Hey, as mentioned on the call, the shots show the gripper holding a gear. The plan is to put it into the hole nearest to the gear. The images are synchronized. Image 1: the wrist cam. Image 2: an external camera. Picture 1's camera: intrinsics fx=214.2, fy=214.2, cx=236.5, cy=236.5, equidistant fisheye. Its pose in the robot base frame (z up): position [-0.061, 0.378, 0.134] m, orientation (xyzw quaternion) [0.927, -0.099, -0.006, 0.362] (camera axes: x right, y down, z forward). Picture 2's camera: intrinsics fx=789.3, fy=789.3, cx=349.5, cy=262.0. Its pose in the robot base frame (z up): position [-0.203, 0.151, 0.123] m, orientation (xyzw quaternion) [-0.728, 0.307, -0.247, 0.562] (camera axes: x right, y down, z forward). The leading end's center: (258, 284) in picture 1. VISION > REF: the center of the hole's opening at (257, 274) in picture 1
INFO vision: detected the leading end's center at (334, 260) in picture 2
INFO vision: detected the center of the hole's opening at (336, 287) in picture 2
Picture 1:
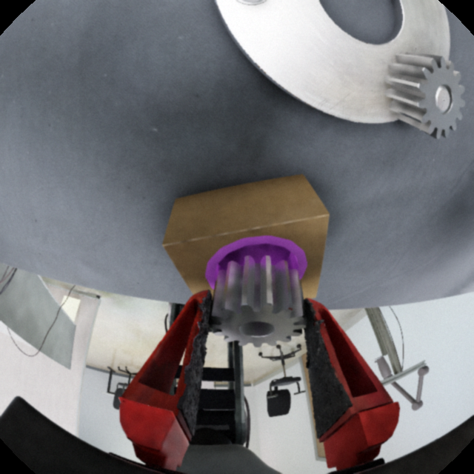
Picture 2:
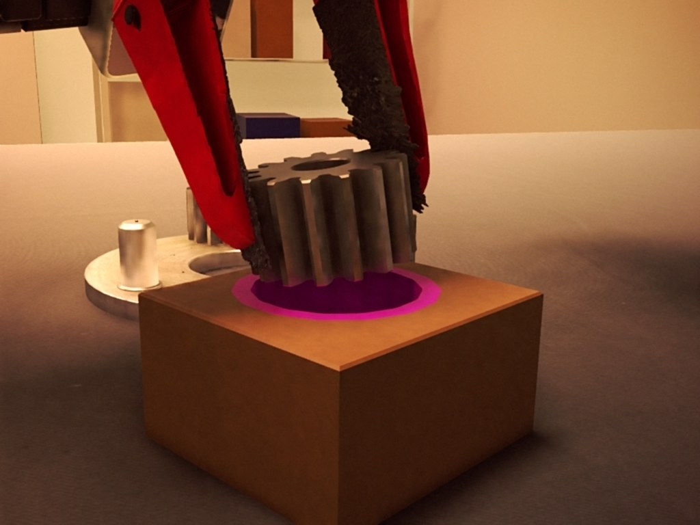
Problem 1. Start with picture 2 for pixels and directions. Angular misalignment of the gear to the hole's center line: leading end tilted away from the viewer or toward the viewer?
away
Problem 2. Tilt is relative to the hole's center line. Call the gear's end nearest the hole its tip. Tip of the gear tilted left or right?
Right
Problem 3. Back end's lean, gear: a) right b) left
b
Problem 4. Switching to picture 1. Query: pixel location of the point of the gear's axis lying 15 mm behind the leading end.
(257, 310)
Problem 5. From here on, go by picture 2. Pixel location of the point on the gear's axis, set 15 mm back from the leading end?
(326, 203)
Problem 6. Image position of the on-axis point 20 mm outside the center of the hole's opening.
(337, 211)
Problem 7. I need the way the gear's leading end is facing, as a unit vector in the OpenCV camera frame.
[0.13, 0.95, 0.28]
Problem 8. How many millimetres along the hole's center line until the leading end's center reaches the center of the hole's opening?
7.3 mm
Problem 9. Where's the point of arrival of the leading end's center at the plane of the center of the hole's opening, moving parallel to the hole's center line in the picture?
(334, 287)
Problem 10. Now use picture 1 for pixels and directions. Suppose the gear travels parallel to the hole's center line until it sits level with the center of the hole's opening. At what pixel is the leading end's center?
(256, 273)
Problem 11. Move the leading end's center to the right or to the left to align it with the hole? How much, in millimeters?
0.3 mm right
